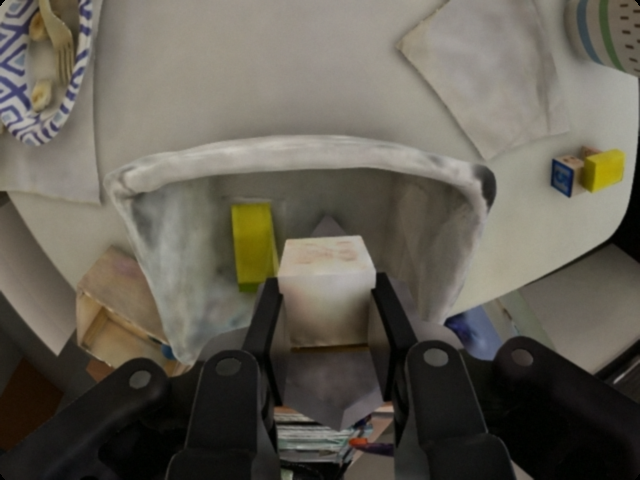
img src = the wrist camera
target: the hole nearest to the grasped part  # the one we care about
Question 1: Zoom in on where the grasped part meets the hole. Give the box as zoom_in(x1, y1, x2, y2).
zoom_in(220, 210, 440, 430)
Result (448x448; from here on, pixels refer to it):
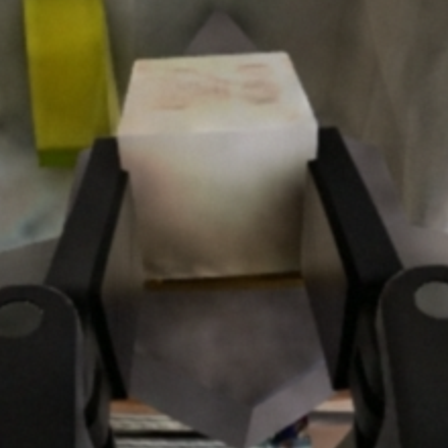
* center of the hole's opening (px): [237, 217]
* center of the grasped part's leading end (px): [220, 225]
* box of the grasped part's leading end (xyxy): [138, 177, 309, 281]
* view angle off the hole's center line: 41 degrees
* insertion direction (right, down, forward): [0.00, 0.84, 0.54]
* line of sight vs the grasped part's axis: 51 degrees
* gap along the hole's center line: 11.9 mm
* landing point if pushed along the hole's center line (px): [218, 262]
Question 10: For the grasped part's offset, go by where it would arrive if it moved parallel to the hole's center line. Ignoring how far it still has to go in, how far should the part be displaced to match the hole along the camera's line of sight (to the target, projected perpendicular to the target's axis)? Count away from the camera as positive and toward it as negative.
+12.7 mm
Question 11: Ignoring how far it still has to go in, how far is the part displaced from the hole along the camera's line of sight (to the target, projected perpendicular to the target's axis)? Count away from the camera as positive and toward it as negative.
-12.7 mm
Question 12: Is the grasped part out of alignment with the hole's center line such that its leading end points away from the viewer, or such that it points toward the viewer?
toward
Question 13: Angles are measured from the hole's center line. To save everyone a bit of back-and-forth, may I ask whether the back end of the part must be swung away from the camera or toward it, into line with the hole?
Toward
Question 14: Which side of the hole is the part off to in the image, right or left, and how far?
Left, 3.4 mm
